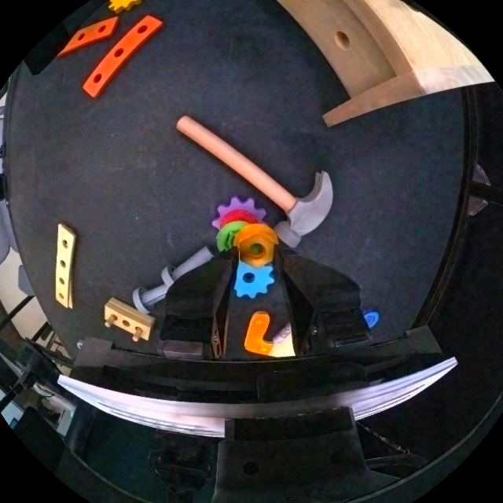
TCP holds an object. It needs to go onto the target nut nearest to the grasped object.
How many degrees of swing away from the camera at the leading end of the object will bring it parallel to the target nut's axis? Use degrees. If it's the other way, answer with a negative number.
0
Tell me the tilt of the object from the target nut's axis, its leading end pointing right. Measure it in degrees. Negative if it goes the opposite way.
0
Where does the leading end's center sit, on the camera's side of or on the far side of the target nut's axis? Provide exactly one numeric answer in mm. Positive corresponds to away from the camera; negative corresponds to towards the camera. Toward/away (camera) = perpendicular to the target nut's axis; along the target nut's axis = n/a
+1
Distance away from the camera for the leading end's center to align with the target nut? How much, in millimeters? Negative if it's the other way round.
-1
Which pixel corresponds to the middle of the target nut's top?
(239, 242)
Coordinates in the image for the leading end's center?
(255, 245)
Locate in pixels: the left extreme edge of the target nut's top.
(216, 243)
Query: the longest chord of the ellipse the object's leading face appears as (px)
45 px
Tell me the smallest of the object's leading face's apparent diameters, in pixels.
42 px
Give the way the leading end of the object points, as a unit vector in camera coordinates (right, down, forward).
[-0.03, -0.41, 0.91]
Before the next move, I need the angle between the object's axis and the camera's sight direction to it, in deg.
23°
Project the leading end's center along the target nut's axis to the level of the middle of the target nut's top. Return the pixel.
(255, 243)
